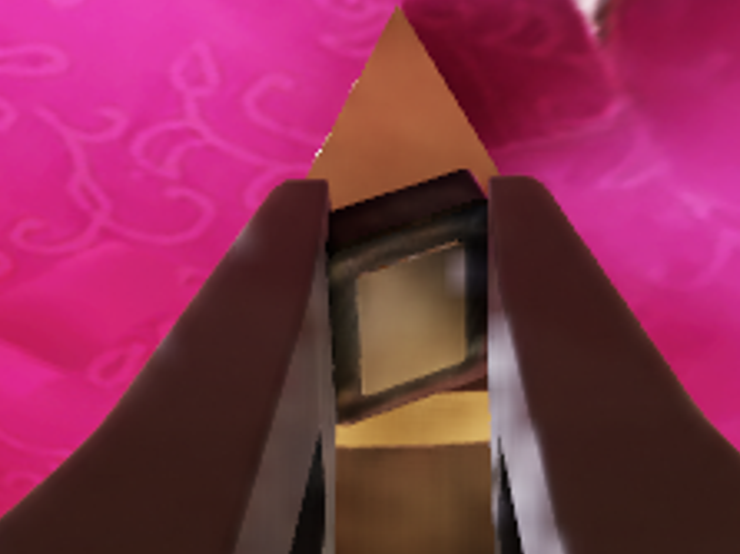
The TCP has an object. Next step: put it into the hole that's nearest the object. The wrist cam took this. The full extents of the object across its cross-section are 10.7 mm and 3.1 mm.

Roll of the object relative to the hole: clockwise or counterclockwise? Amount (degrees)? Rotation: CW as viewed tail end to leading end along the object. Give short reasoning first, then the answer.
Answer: Across its leading end, its midline runs from (326, 416) to (483, 359)
Matched to the hole, that would run from (321, 391) to (491, 384)
So it's rolled about 21° counterclockwise
Answer: counterclockwise, 21°
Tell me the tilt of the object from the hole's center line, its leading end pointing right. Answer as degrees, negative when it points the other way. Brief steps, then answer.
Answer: Leading end at (406, 387)
10 mm back along its center line: (402, 276)
If it were straight, that would be at (403, 279)
The difference has a component of 1.2 px left
At about 16.68 px/mm, that's 1.2 / 16.68 = 0.1 mm
Its tail end leans asin(0.1 / 10) = 1° that way, so its leading end points right
Answer: 1
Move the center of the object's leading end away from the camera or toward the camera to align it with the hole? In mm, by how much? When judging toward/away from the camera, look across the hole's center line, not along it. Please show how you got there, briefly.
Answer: Leading end at (406, 387), hole at (410, 419)
Gap along the axis ≈ 2.2 mm
Pushed straight in, it lands at (406, 409)
Its miss has a component of 9.3 px away from the camera
Scale that way ≈ 13.14 px/mm
Offset = 9.3 / 13.14 = 0.7 mm
Answer: toward, 0.7 mm
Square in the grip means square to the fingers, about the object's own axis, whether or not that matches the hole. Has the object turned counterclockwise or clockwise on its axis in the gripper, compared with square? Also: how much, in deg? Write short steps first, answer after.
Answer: Across its leading end, its midline runs from (326, 416) to (483, 359)
Square in the fingers, that would run from (321, 389) to (491, 386)
So it's rolled about 23° counterclockwise
Answer: counterclockwise, 23°
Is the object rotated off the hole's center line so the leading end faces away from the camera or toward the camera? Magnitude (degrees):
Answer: toward, 1°
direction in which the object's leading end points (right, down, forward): [0.01, 0.84, 0.55]
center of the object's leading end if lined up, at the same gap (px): (409, 396)
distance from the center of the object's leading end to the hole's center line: 0.7 mm
